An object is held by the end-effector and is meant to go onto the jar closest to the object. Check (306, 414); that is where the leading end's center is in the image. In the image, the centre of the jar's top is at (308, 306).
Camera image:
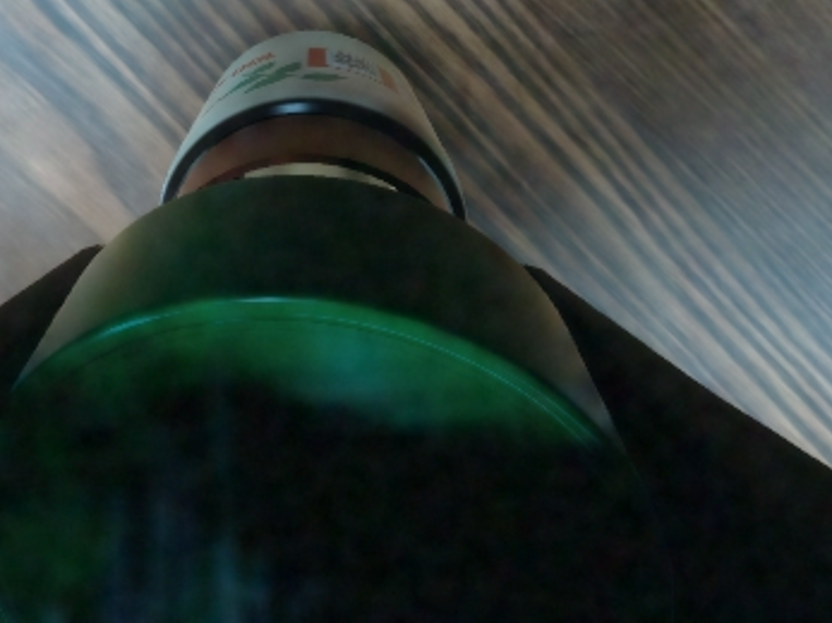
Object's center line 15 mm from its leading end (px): (299, 538)
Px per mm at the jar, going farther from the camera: 4.8
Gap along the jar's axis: 30.2 mm
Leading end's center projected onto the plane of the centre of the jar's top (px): (309, 269)
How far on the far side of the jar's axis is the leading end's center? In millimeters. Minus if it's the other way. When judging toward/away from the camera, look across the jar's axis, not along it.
-7.4
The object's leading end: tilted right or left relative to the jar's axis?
Right
